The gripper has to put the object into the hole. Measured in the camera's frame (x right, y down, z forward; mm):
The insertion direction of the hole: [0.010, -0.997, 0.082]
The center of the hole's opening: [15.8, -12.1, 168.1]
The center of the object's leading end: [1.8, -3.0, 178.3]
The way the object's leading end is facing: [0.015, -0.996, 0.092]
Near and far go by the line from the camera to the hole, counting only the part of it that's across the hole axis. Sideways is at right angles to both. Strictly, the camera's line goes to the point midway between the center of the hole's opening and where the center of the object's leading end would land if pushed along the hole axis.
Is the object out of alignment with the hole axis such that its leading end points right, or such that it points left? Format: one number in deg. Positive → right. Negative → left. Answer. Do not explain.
0
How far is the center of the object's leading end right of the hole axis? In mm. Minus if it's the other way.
-14.4
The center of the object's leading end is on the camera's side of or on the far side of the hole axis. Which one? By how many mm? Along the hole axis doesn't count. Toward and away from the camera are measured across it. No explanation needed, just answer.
Far side, 10.2 mm
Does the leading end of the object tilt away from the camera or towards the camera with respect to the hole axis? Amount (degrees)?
Away, 1°
